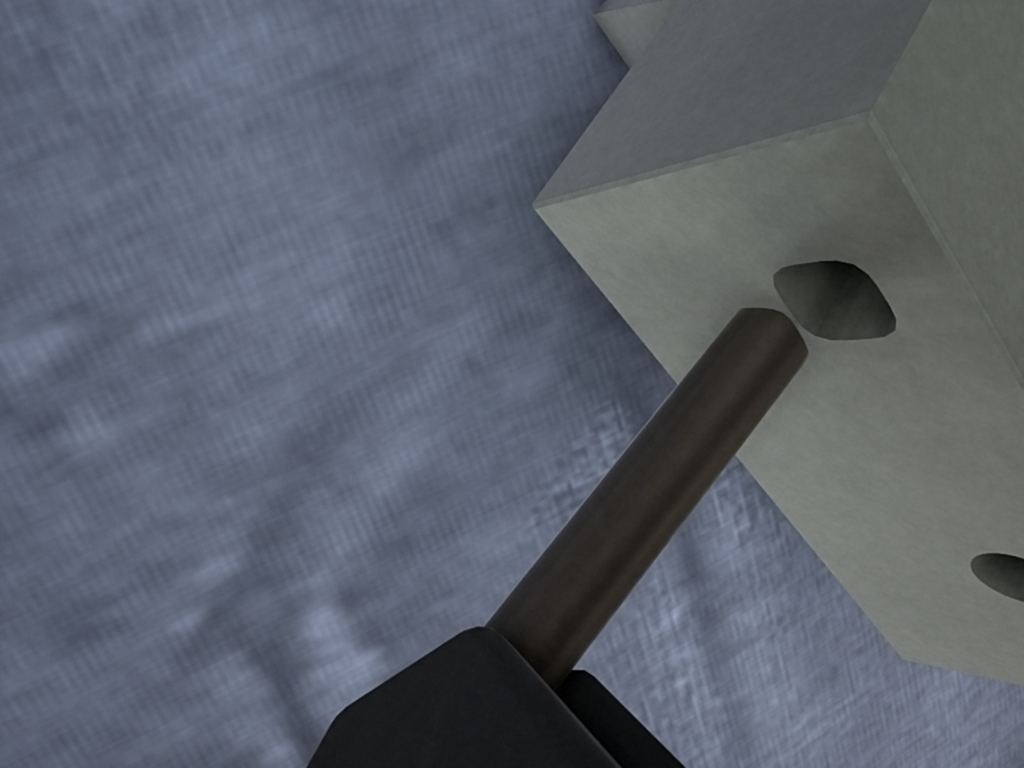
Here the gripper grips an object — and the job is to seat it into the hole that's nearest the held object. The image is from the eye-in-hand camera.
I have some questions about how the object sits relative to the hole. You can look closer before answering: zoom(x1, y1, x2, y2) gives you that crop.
zoom(464, 120, 1024, 680)
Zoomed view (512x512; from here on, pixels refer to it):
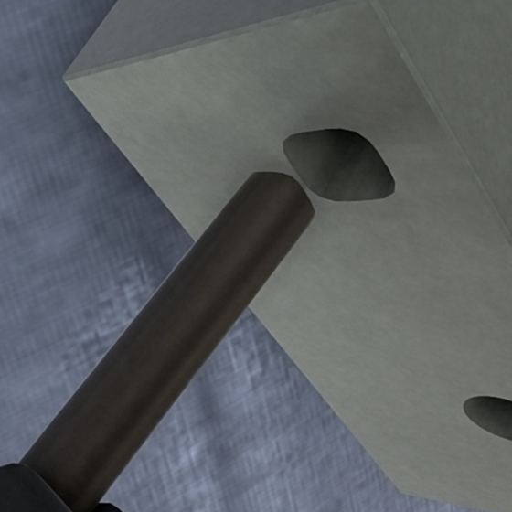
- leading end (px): (285, 190)
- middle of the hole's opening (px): (337, 166)
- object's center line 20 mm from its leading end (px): (162, 347)
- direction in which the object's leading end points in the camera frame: [0.63, -0.71, 0.32]
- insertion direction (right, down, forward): [0.51, -0.76, 0.41]
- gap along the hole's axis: 5.4 mm
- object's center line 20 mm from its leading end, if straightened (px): (194, 361)
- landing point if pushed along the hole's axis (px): (307, 150)

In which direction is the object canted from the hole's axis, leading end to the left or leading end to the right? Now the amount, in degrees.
9 degrees right

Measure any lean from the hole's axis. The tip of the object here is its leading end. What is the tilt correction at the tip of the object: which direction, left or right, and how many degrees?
Left, 9°

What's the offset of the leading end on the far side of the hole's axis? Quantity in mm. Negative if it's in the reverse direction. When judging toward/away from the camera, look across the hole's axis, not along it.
-0.4

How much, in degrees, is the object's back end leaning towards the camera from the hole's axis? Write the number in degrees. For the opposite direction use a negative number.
-3

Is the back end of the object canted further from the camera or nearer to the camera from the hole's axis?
further
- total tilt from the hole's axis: 9 degrees
